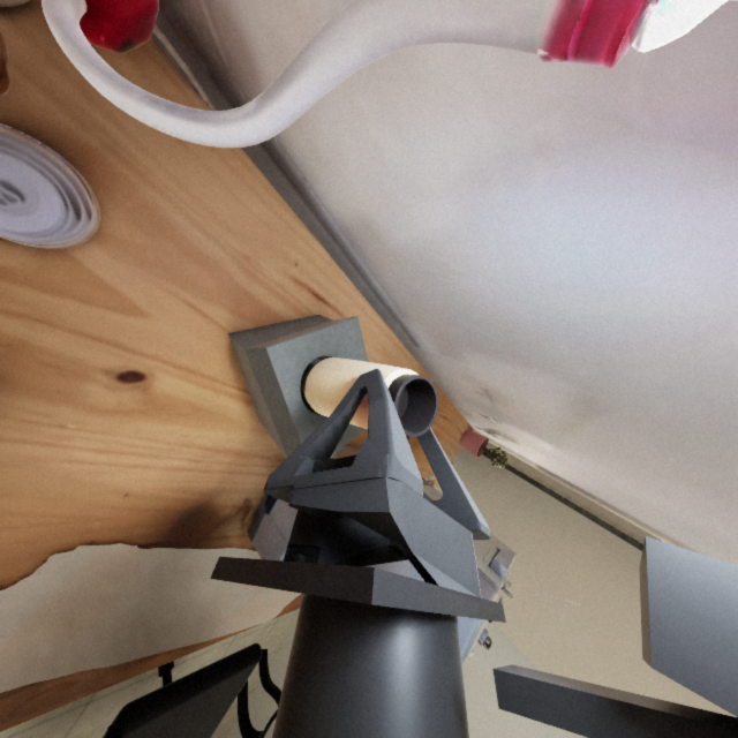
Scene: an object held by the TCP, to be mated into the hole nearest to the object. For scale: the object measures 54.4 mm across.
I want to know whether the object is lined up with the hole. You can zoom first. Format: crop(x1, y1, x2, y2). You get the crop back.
crop(260, 270, 520, 530)
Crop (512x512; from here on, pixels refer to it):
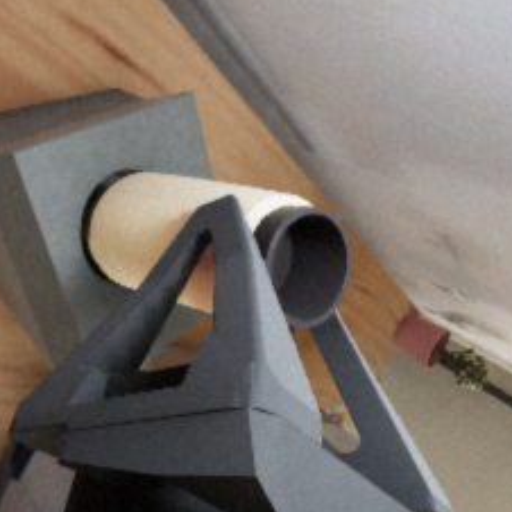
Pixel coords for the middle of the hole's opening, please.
(130, 227)
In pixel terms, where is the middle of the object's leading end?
(139, 228)
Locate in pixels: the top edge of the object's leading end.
(147, 175)
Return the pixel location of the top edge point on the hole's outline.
(138, 169)
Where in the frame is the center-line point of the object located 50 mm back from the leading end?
(194, 241)
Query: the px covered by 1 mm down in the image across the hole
2.0
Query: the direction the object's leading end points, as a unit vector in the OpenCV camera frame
[-0.57, -0.04, 0.82]
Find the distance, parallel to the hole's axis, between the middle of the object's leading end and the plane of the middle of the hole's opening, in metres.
0.009 m
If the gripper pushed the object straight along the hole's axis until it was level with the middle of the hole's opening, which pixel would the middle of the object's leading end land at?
(128, 227)
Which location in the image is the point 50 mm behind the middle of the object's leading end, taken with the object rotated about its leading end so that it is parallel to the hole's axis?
(218, 237)
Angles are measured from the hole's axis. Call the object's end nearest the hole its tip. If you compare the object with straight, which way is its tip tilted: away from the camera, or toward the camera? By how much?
Away from the camera, 14 degrees
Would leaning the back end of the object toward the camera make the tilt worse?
Yes
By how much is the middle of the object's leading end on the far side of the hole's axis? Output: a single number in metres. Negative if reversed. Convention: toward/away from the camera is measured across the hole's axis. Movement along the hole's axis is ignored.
-0.001
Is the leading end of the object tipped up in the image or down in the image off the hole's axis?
up
